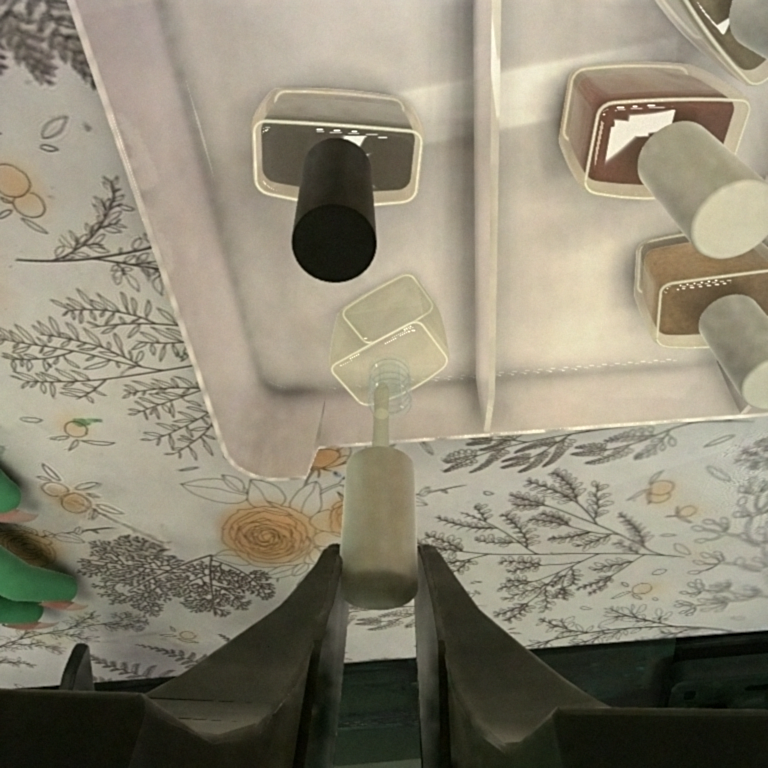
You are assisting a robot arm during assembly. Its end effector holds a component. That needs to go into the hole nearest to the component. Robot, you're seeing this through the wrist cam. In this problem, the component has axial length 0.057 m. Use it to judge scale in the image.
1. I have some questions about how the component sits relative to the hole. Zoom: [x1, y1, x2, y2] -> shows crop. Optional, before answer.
[300, 290, 470, 460]
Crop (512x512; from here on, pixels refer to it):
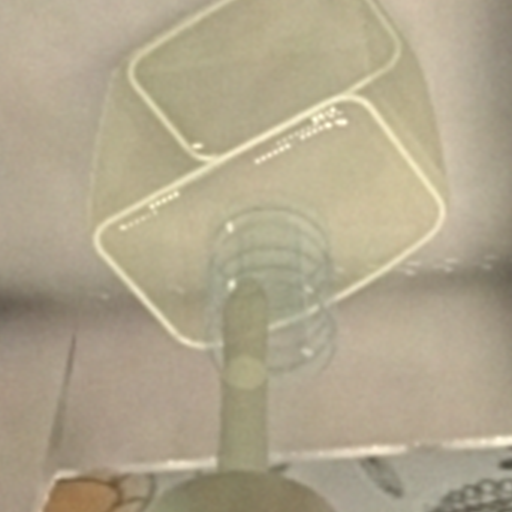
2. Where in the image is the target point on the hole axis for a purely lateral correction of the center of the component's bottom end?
(271, 351)
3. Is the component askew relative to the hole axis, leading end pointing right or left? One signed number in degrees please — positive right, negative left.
1.2
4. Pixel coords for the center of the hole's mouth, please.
(271, 348)
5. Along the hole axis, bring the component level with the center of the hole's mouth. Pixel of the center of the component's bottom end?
(246, 283)
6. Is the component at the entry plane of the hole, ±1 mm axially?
Yes
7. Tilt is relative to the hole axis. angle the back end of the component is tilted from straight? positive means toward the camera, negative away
-4.3°
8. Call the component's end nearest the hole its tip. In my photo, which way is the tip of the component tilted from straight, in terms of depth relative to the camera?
Toward the camera
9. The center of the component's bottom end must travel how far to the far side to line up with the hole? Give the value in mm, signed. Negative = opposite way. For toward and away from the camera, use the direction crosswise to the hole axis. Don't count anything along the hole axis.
7
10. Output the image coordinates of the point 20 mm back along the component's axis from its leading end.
(242, 466)
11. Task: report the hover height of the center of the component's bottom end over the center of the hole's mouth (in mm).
0 mm
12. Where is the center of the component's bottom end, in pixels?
(246, 286)
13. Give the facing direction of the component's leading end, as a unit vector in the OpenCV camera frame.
[0.01, -0.69, 0.73]
